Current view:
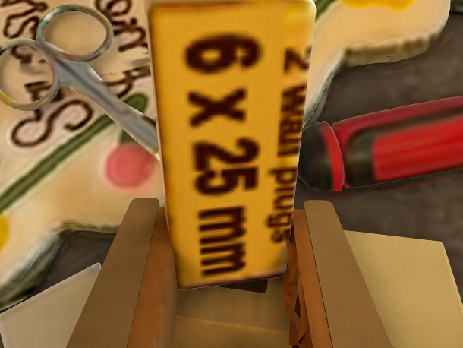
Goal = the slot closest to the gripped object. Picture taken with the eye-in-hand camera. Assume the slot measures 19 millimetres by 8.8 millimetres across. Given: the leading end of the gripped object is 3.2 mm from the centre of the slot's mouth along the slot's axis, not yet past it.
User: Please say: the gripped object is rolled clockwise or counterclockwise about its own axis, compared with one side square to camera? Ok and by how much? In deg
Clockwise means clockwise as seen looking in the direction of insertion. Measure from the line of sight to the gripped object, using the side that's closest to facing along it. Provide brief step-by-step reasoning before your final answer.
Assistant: Across its leading end, its midline runs from [171, 275] to [280, 261]
Square to the camera, that would run from [171, 267] to [282, 269]
So it's rolled about 11° counterclockwise
=> counterclockwise, 11 degrees
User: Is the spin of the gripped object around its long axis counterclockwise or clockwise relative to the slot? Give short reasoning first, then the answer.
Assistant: Across its leading end, its midline runs from [171, 275] to [280, 261]
Matched to the slot, that would run from [173, 261] to [282, 275]
So it's rolled about 20° counterclockwise
=> counterclockwise
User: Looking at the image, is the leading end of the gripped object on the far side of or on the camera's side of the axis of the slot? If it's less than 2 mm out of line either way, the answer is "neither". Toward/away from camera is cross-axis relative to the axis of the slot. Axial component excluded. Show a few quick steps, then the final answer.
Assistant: Leading end at [227, 268], slot at [212, 264]
Gap along the axis ≈ 3.2 mm
Pushed straight in, it lands at [226, 281]
Its miss has a component of 17.1 px towards the camera
Scale that way ≈ 4.67 px/mm
Offset = 17.1 / 4.67 = 3.7 mm
=> camera's side
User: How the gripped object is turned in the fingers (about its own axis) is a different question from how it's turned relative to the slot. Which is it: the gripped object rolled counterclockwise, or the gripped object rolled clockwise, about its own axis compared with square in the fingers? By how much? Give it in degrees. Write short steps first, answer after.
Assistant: Across its leading end, its midline runs from [171, 275] to [280, 261]
Square in the fingers, that would run from [171, 267] to [282, 269]
So it's rolled about 11° counterclockwise
=> counterclockwise, 11 degrees
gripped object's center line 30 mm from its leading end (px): [230, 93]
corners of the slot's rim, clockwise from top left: [165, 239], [271, 253], [266, 293], [150, 277]
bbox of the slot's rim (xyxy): [150, 239, 271, 293]
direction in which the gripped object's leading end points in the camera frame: [-0.02, 0.81, 0.59]
